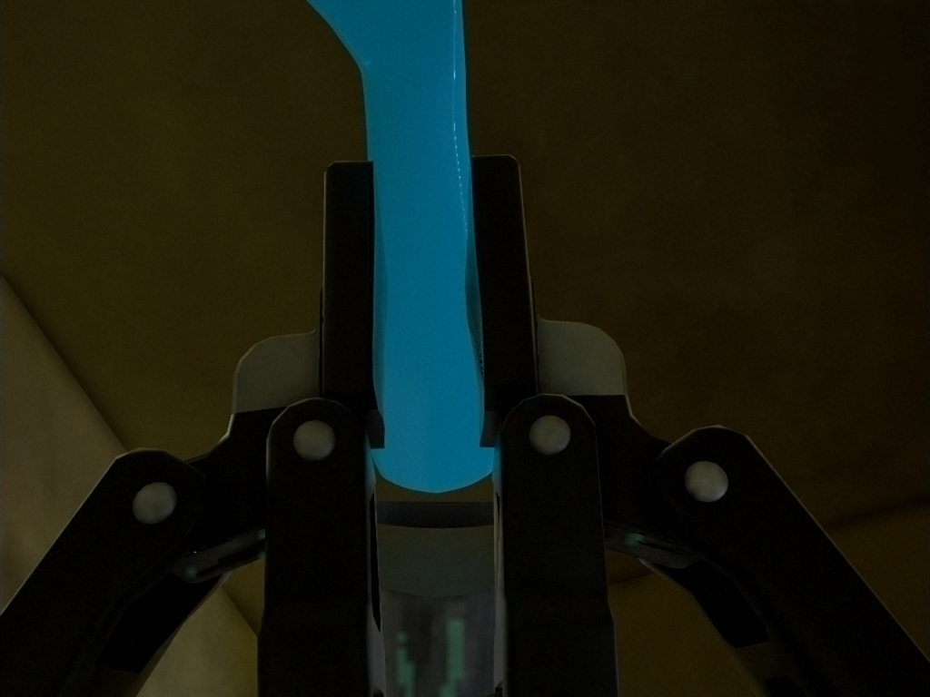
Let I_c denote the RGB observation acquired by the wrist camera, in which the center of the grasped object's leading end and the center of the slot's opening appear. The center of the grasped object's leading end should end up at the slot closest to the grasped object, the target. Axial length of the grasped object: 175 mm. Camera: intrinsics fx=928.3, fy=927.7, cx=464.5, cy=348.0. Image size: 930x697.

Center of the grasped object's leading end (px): (437,484)
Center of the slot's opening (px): (437,514)
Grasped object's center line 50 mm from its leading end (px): (426,298)
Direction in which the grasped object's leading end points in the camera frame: [0.02, 0.74, 0.68]
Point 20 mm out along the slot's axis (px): (439,440)
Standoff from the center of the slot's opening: 8.7 mm
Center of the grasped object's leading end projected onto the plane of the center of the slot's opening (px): (436,516)
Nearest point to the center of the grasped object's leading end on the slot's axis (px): (438,483)
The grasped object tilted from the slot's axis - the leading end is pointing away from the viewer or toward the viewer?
Away
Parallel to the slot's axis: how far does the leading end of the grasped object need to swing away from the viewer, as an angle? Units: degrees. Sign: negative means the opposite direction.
-10
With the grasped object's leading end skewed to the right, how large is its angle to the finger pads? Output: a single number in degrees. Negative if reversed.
1
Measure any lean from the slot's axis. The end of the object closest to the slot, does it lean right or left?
It leans right.
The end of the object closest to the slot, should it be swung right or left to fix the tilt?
It should be swung left.
